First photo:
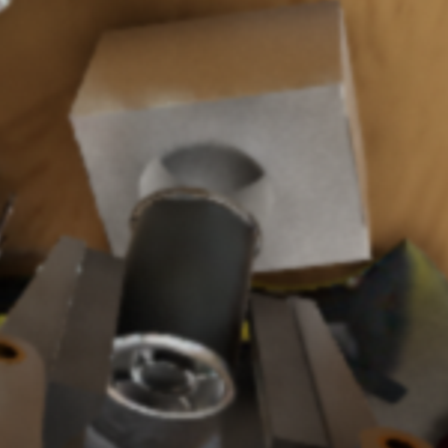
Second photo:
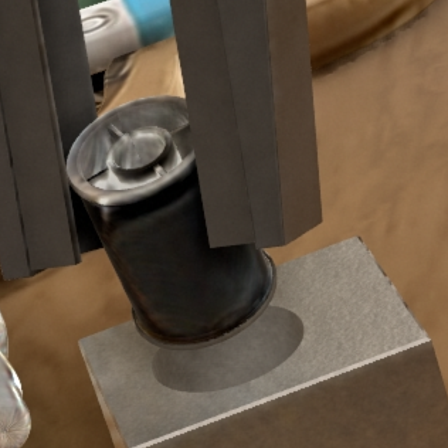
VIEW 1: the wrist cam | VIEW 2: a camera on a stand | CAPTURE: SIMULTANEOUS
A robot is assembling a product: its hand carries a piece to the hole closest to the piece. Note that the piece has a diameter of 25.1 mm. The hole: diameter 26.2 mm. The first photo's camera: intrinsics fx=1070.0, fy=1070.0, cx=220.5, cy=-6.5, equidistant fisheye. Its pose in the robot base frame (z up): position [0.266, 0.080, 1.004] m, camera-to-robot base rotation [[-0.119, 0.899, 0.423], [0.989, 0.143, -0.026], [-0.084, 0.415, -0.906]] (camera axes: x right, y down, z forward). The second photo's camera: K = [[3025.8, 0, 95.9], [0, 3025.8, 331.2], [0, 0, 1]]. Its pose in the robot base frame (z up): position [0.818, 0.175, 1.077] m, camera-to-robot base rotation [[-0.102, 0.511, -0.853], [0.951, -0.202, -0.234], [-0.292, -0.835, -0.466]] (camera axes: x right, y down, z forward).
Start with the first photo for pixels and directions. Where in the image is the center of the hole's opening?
[206, 197]
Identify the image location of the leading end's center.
[195, 232]
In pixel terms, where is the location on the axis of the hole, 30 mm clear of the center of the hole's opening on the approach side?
[189, 297]
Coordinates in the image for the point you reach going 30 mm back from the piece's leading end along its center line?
[167, 365]
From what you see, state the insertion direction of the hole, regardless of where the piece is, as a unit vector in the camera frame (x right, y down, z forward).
[0.08, -0.41, 0.91]
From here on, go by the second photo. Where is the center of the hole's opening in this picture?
[227, 347]
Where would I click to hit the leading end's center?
[204, 295]
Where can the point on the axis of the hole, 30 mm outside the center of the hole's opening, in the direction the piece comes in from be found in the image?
[177, 192]
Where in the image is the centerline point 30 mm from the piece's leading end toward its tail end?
[144, 162]
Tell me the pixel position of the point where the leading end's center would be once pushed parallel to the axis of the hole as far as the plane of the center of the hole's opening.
[222, 350]
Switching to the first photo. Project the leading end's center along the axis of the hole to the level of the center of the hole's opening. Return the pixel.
[201, 199]
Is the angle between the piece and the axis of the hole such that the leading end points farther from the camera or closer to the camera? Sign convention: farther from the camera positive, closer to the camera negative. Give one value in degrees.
-13
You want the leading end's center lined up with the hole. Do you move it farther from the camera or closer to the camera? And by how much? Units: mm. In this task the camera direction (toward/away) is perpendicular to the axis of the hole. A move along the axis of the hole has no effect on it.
closer, 0.6 mm
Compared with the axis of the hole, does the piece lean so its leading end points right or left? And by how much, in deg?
right, 2°
